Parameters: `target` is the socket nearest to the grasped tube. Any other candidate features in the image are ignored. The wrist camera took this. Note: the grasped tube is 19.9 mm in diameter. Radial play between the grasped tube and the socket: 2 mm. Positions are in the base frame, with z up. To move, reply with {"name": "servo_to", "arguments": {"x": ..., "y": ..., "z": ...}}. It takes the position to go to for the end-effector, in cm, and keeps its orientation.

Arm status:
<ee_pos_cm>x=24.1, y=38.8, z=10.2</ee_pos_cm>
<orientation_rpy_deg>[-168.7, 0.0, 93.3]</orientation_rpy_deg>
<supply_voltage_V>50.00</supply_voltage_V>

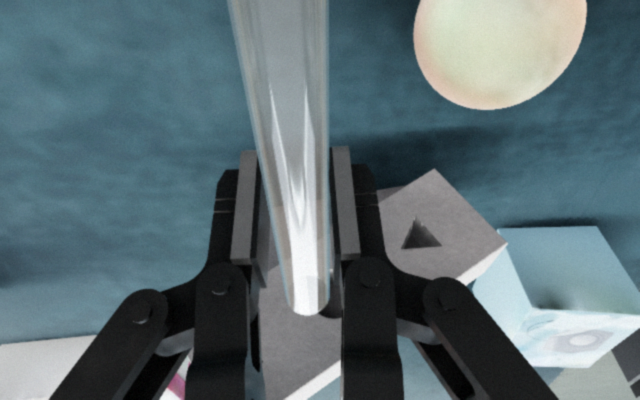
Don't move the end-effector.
{"name": "servo_to", "arguments": {"x": 24.1, "y": 38.8, "z": 10.2}}
